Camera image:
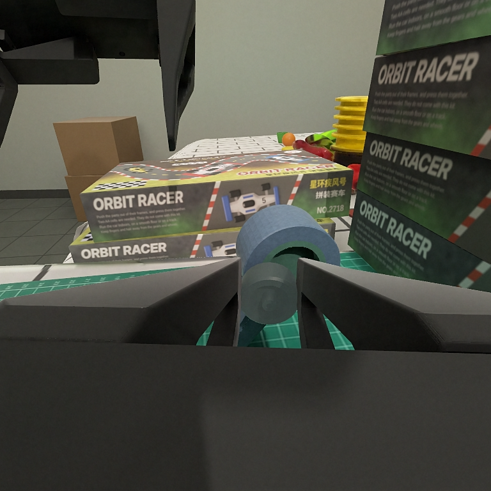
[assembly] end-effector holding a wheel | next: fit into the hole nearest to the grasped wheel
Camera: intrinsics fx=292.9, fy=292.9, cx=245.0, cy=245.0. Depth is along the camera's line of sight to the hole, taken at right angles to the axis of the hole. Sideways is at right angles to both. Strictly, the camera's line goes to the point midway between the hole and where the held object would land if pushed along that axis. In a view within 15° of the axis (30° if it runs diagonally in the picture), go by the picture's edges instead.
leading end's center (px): (268, 285)
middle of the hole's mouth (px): (293, 271)
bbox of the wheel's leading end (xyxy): [241, 261, 296, 306]
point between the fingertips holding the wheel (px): (268, 274)
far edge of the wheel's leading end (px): (278, 305)
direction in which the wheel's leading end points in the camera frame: [0.06, -0.45, 0.89]
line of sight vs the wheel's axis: 35 degrees
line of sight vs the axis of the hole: 37 degrees
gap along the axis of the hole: 8.9 mm
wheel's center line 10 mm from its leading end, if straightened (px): (275, 301)
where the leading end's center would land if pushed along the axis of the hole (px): (263, 272)
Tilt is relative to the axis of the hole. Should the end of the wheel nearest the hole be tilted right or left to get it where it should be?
left
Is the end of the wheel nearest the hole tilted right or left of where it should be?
right
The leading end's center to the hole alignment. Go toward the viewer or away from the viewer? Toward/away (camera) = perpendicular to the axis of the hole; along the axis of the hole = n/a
away
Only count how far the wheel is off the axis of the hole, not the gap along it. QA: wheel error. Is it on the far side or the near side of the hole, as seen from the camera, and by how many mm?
Near side, 6.1 mm
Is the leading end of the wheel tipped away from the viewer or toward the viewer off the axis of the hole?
away
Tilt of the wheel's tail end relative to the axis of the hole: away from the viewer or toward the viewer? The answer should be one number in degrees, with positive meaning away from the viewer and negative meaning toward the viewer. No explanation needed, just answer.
-6
